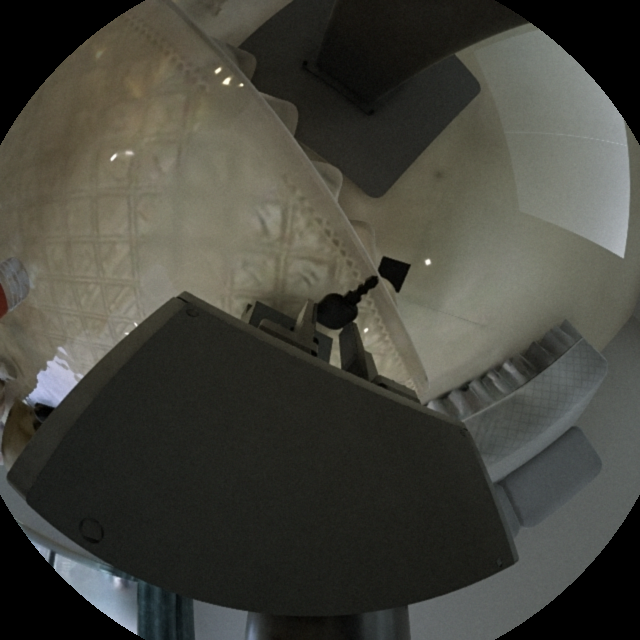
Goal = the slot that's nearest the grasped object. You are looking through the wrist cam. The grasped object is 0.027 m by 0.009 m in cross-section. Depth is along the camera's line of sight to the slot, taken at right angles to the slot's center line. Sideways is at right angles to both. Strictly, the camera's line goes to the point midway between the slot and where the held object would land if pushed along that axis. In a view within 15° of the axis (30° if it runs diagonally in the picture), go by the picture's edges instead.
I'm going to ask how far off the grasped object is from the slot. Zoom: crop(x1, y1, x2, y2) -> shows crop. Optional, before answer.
crop(250, 240, 410, 400)
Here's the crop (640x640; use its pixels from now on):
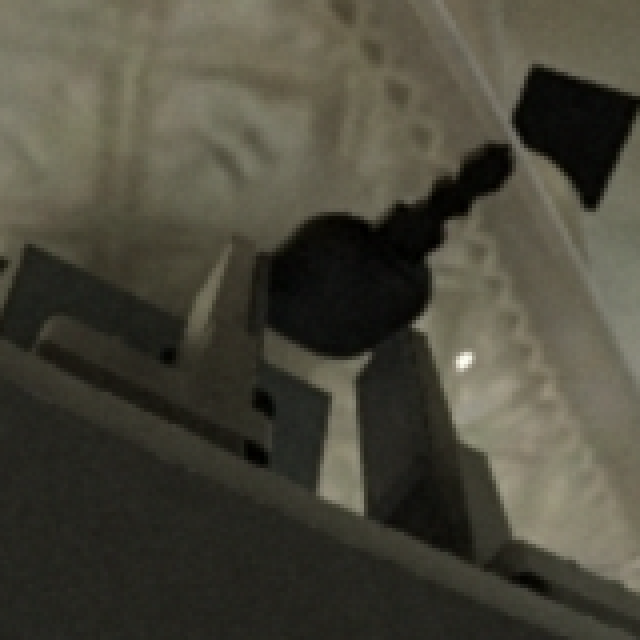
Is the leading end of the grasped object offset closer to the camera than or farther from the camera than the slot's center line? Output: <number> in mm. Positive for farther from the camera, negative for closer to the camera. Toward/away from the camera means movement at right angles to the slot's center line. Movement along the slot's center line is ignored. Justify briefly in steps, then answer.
Leading end at (290, 327), slot at (217, 389)
Gap along the axis ≈ 19.8 mm
Pushed straight in, it lands at (236, 363)
Its miss has a component of 29.6 px farther from the camera
Scale that way ≈ 3.84 px/mm
Offset = 29.6 / 3.84 = 7.7 mm
Answer: +7.7
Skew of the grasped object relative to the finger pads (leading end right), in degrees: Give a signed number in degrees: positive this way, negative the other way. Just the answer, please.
-3
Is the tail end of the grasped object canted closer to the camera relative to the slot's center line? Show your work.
If it were straight, the grasped object would be seen about 43° from end-on
It's seen about 36° from end-on
Its tail end leans 43 - 36 = 7° closer to the camera, so its leading end points farther from the camera
Answer: Yes
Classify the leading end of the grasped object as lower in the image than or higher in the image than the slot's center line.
Higher
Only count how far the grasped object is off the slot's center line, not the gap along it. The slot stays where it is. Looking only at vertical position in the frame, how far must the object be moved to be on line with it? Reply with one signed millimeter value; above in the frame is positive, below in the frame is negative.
-2.4 mm
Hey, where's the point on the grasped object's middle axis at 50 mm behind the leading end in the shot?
(439, 208)
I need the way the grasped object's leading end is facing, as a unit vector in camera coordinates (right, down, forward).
[-0.45, 0.37, 0.81]
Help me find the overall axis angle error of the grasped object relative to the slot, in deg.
8 degrees
